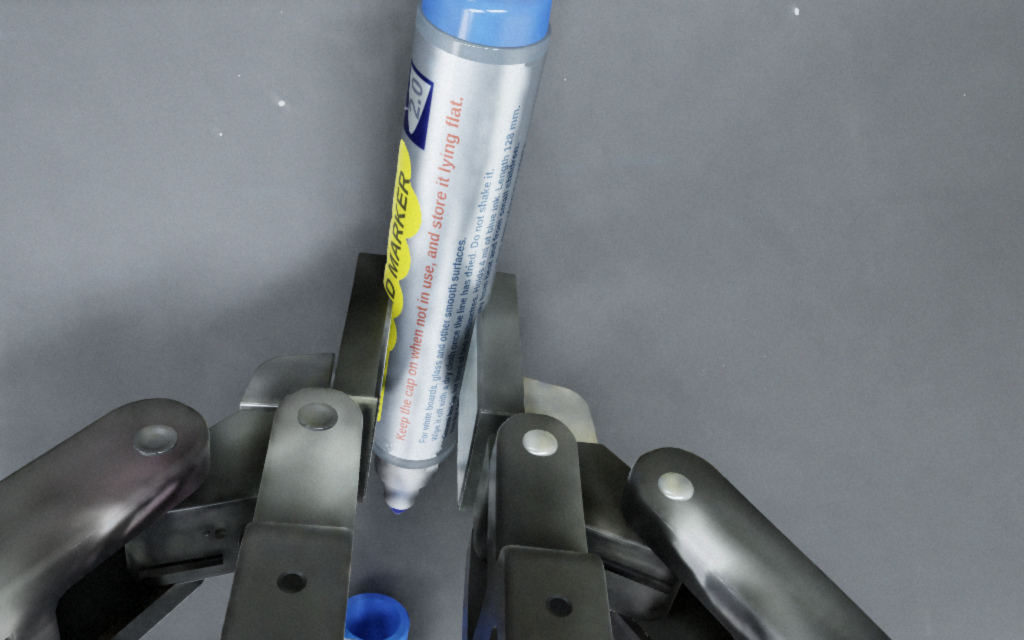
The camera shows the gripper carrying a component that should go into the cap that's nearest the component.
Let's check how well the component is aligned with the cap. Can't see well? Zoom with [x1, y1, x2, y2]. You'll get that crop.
[240, 330, 550, 640]
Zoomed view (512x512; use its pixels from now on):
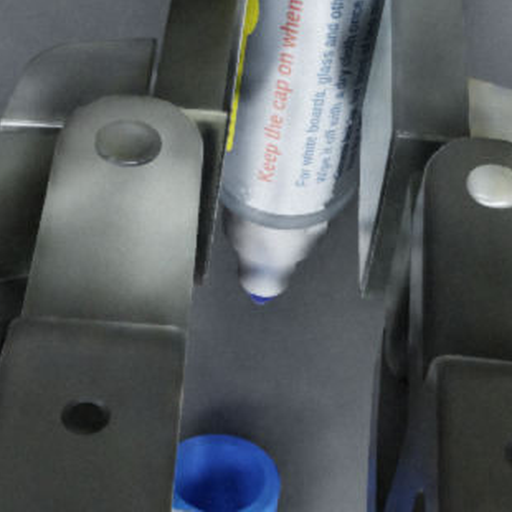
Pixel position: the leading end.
(260, 300)
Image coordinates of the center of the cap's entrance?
(218, 477)
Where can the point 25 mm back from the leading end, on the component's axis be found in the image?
(280, 183)
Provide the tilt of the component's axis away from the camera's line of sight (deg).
34°
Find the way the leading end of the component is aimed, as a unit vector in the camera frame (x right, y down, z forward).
[-0.19, 0.71, 0.67]
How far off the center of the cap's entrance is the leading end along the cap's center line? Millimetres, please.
31.9 mm
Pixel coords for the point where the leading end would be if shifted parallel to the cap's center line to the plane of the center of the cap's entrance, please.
(230, 479)
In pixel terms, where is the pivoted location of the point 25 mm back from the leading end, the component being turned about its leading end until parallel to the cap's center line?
(286, 141)
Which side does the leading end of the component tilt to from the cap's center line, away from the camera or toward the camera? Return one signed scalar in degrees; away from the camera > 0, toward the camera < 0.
18
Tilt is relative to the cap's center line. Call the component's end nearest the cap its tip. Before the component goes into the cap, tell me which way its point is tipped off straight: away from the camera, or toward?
Away
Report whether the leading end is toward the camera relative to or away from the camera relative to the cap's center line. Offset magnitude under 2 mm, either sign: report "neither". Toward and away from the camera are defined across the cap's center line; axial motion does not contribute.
neither
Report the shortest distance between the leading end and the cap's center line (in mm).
1.6 mm
